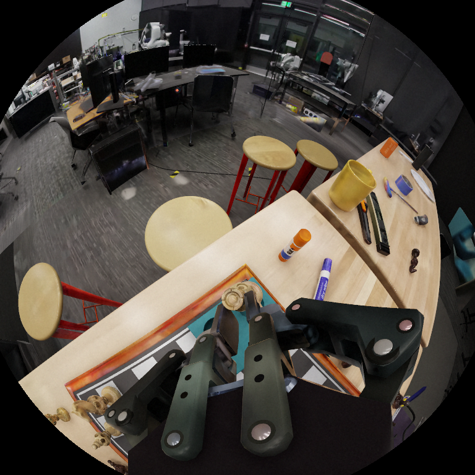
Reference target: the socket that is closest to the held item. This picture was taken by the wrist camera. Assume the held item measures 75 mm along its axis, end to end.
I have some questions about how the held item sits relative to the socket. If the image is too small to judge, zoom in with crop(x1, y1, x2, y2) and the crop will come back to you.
crop(200, 220, 320, 340)
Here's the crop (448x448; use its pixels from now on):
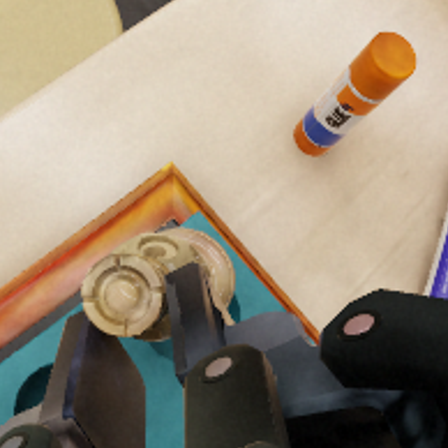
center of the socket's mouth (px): (190, 314)
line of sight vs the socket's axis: 15°
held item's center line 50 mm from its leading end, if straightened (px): (233, 239)
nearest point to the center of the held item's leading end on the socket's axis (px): (208, 304)

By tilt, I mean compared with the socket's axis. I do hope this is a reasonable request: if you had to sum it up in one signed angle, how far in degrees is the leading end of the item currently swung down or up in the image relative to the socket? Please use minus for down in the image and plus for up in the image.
+11°

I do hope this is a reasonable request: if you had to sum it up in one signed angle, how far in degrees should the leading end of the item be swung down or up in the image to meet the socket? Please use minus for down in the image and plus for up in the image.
-11°

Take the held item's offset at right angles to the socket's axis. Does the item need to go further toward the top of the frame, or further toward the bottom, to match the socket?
Further toward the bottom

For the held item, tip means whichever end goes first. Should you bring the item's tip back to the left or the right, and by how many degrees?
The left, 21°

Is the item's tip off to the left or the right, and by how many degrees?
The right, 21°
